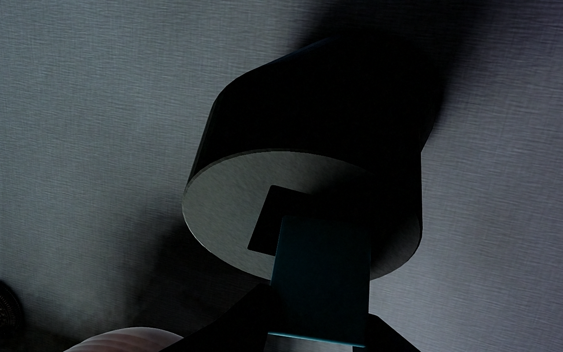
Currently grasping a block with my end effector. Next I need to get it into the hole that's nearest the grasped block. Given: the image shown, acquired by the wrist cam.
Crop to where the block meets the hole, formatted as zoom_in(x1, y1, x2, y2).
zoom_in(200, 82, 470, 352)
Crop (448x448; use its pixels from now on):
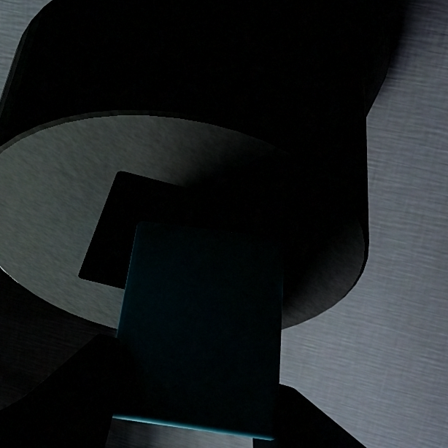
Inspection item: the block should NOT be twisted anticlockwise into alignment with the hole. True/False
True
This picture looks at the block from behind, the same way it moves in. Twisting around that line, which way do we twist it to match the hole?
Clockwise.
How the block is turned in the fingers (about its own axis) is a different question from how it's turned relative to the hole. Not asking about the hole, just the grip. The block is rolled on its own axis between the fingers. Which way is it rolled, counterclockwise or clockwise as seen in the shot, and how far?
Counterclockwise, 14°
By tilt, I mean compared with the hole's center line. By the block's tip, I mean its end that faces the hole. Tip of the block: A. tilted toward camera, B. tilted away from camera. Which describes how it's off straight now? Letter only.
B
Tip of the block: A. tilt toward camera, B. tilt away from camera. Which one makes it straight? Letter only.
A
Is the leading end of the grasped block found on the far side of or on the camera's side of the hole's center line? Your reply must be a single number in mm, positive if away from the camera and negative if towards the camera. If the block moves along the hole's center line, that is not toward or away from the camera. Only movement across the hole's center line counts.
+7
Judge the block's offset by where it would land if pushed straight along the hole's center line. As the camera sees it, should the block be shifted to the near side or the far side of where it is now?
the near side
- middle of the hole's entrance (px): (164, 245)
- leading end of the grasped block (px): (203, 287)
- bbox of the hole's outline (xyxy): [77, 169, 265, 308]
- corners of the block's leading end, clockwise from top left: (137, 217), (285, 235), (260, 346), (135, 329)
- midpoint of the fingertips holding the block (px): (198, 378)
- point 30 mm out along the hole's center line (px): (144, 380)
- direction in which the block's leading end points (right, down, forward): [0.15, -0.73, 0.67]
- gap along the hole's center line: 4 mm
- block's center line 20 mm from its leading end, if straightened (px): (194, 375)
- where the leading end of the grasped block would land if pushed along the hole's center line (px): (205, 269)
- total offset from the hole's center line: 11 mm
